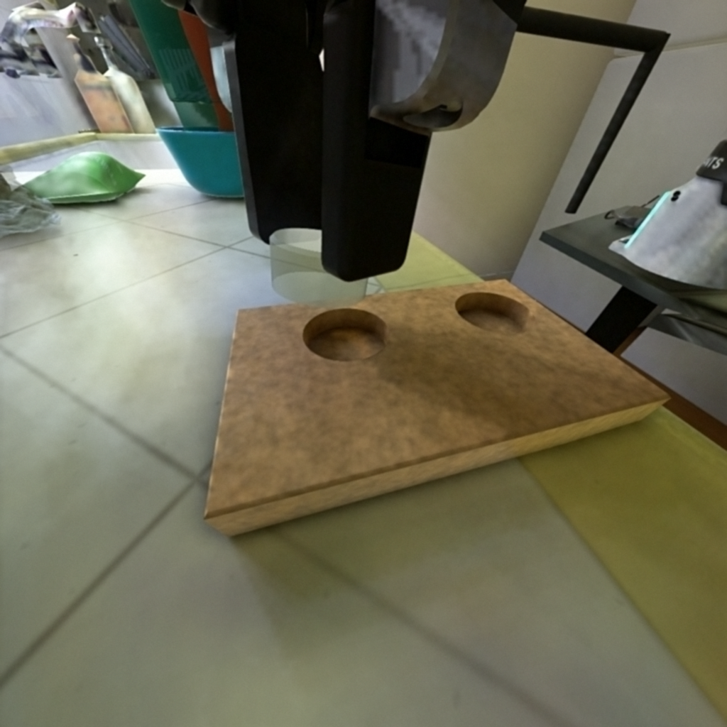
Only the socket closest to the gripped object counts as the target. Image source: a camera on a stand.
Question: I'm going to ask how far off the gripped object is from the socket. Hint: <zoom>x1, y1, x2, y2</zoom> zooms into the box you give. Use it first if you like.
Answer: <zoom>240, 200, 440, 400</zoom>
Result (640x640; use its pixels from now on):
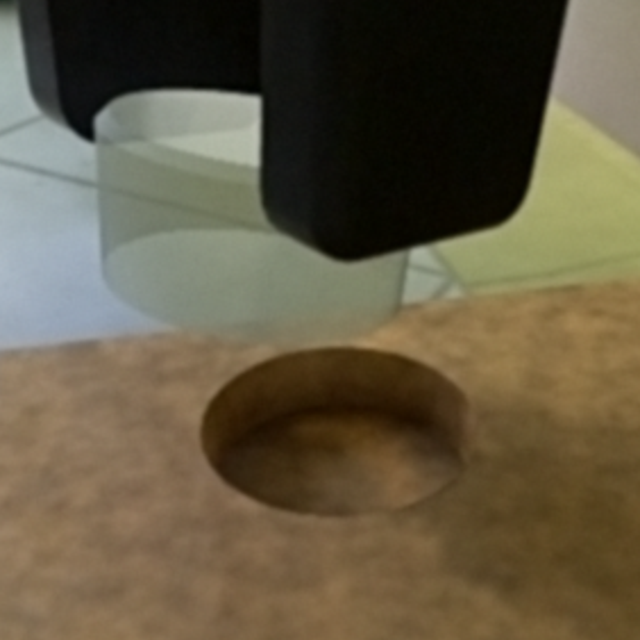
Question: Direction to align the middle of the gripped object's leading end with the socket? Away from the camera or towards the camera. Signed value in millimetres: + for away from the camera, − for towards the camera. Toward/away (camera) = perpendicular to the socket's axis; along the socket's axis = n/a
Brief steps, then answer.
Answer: Bottom at x=256, y=280, socket at x=340, y=421
Gap along the axis ≈ 13.2 mm
Pushed straight in, it lands at x=268, y=398
Its miss has a component of 26.8 px away from the camera
Scale that way ≈ 5.86 px/mm
Offset = 26.8 / 5.86 = 4.6 mm
Answer: -4.6
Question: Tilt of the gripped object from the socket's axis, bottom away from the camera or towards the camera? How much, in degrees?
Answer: 7° towards
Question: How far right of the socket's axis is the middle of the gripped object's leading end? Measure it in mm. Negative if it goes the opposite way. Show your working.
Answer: Bottom at x=256, y=280, socket at x=340, y=421
Gap along the axis ≈ 13.2 mm
Pushed straight in, it lands at x=268, y=398
Its miss has a component of 69.6 px left
Scale that way ≈ 9.86 px/mm
Offset = 69.6 / 9.86 = 7.1 mm
Answer: -7.1
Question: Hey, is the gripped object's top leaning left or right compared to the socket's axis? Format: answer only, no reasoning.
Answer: Right
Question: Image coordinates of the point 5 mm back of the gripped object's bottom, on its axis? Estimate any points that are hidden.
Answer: x=260, y=225
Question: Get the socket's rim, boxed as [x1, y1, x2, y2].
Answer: [200, 346, 476, 516]
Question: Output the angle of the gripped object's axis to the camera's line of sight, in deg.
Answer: 69
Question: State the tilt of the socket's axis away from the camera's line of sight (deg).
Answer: 53
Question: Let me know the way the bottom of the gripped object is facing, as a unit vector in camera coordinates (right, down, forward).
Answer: [-0.16, 0.79, 0.59]
